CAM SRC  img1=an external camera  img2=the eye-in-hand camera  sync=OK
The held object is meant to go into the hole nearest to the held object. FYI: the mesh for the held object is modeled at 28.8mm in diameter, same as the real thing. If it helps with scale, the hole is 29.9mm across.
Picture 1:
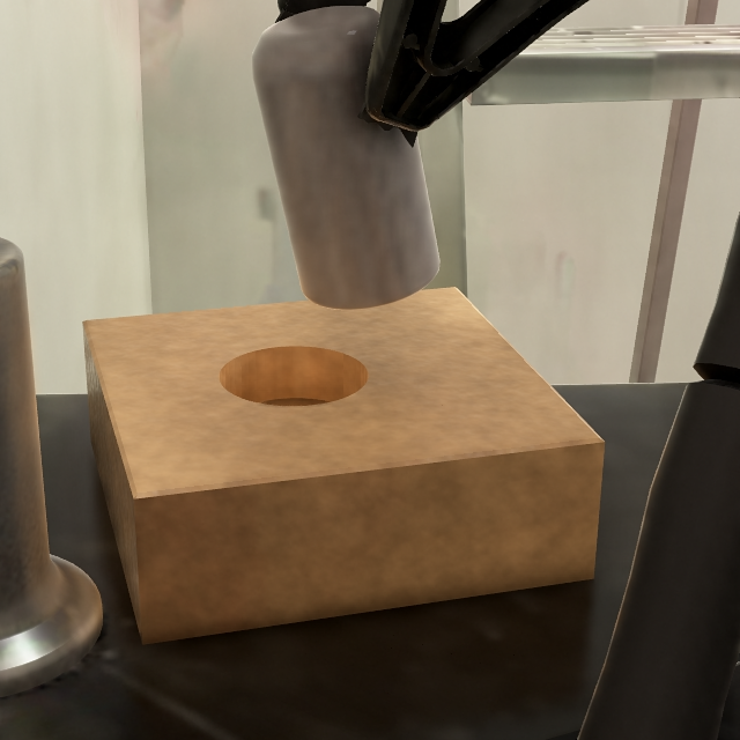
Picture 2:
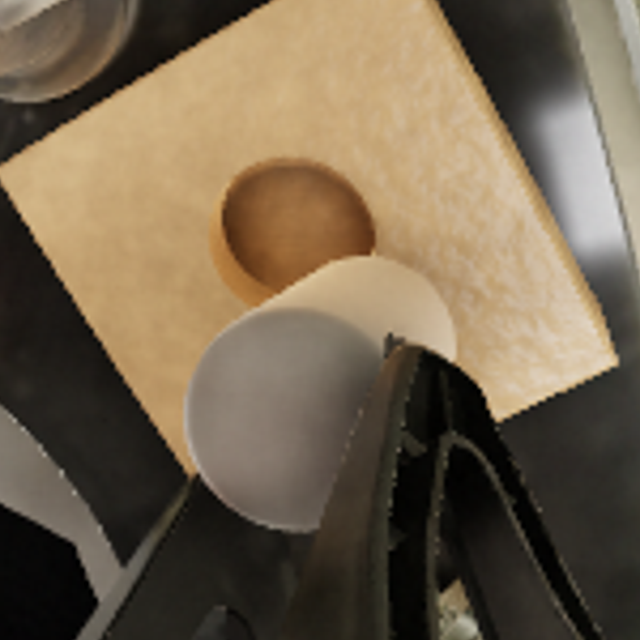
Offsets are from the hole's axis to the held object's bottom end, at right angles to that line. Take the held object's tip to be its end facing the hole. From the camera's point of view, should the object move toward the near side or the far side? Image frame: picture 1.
Toward the near side.

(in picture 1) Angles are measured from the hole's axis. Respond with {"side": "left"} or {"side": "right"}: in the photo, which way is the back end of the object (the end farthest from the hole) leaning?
{"side": "left"}

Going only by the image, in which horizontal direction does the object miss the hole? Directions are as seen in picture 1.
Rightward

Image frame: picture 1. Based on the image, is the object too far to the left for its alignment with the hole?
No

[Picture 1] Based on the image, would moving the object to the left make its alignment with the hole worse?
No

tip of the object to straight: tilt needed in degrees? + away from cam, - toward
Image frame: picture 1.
-4.2°
